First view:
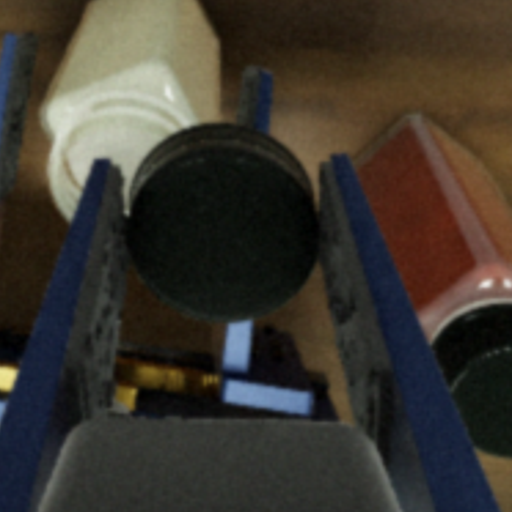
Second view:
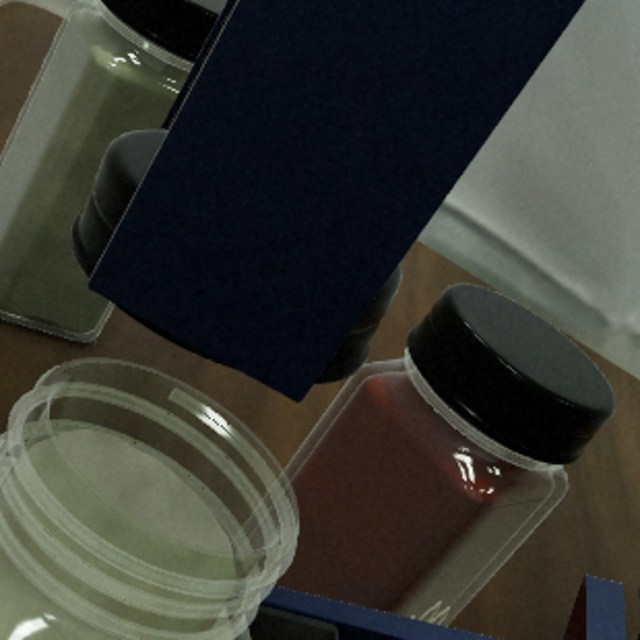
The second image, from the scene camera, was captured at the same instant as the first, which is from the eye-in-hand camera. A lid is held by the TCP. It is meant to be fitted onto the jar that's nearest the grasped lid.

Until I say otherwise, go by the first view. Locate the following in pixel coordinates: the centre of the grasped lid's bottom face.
(220,207)

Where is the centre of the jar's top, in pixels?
(121,187)

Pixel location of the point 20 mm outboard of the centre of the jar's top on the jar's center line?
(109,245)

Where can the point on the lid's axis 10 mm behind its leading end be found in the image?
(222,233)

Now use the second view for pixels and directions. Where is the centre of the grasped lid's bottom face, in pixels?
(220,292)

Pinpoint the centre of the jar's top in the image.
(173,452)

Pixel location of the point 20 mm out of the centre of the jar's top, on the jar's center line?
(260,318)

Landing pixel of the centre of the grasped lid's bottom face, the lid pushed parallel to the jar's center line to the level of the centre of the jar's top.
(181,355)

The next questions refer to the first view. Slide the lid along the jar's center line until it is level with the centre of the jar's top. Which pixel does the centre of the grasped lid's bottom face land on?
(220,179)

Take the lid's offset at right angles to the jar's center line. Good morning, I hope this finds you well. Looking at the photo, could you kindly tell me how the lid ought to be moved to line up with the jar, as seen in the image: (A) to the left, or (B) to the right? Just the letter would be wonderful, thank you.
A

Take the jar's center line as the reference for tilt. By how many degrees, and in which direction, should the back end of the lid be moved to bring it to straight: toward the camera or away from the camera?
7°, away from the camera

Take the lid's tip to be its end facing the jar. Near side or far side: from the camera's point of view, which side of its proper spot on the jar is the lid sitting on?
Near side

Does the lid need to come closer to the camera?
No.

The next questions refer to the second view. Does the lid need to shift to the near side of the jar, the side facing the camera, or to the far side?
near

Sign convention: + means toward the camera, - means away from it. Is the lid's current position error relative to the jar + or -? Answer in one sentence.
The error is -.
